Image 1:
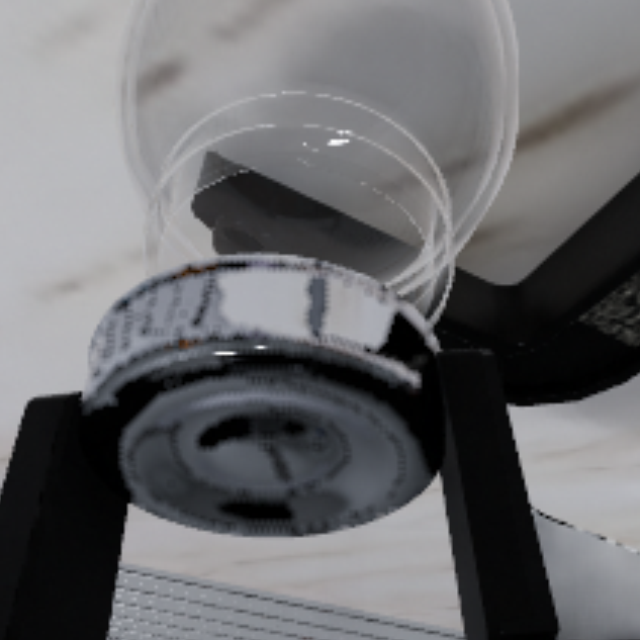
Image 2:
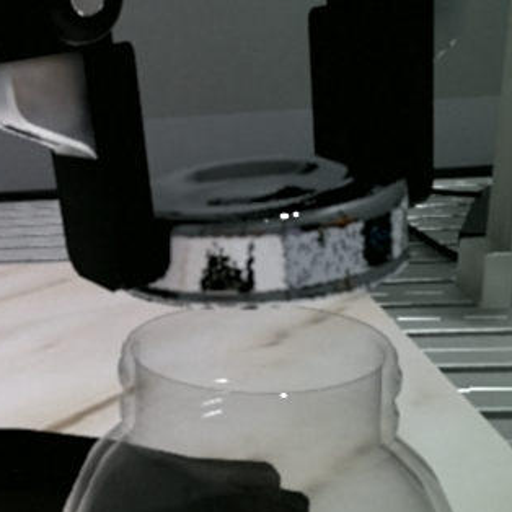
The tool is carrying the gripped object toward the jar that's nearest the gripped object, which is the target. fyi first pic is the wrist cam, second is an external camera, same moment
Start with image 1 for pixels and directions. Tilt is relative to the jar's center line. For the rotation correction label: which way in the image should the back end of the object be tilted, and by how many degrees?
Left, 4°

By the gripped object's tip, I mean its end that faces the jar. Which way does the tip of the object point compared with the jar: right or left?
Left

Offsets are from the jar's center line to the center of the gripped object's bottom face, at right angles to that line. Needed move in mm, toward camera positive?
7.1 mm

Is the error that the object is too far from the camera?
Yes

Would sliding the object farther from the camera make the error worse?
Yes

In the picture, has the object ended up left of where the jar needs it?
Yes

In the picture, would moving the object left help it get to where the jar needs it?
No

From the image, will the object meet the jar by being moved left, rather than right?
No
